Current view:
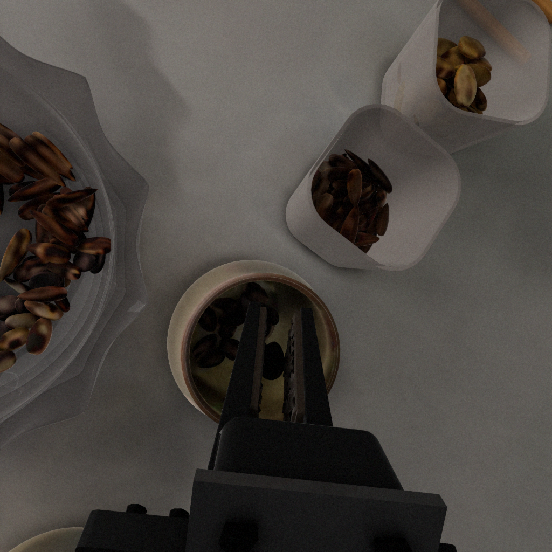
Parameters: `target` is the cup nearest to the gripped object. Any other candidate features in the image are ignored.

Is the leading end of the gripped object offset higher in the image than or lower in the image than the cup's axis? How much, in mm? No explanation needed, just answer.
Lower, 1.6 mm

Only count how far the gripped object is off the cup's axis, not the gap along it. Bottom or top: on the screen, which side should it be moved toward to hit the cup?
top

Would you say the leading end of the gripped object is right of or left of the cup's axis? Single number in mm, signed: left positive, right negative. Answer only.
-1.9

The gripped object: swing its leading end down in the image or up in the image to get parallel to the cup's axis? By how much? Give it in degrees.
Up, 4°

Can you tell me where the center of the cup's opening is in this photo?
x=264, y=353

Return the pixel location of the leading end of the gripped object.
x=271, y=360

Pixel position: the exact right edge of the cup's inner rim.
x=335, y=351

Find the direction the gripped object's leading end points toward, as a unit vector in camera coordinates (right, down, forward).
[-0.12, 0.09, 0.99]

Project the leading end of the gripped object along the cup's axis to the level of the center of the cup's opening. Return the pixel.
x=269, y=357
